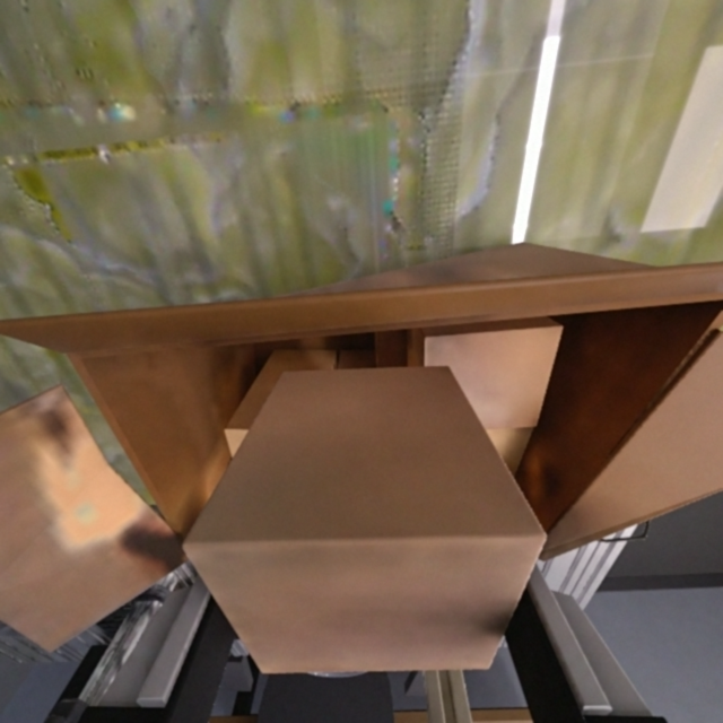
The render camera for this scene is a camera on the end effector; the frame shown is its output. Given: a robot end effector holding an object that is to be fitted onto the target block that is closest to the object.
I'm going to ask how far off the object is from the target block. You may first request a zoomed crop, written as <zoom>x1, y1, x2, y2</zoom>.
<zoom>110, 240, 560, 690</zoom>
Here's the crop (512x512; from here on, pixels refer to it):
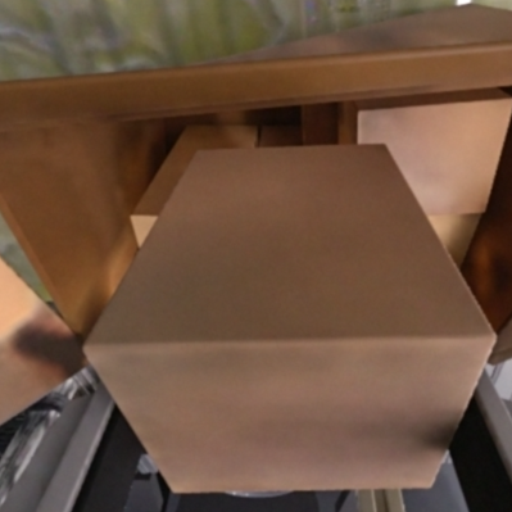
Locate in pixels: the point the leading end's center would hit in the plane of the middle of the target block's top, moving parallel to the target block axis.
x=290, y=114
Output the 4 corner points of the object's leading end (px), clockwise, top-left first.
x=195, y=148, x=388, y=141, x=372, y=270, x=221, y=275
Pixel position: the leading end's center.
x=294, y=217
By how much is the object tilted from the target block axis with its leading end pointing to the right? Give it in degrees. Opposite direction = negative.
0
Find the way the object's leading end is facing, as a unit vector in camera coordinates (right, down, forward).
[0.00, -0.47, 0.88]
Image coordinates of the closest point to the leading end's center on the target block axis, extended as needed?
x=348, y=222
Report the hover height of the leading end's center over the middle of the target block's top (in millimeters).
87 mm
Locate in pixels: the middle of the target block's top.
x=322, y=118
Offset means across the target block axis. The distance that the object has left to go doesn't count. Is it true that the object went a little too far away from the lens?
No
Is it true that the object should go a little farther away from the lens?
Yes
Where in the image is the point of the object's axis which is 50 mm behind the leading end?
x=301, y=388
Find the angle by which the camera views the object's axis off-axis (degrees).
42°
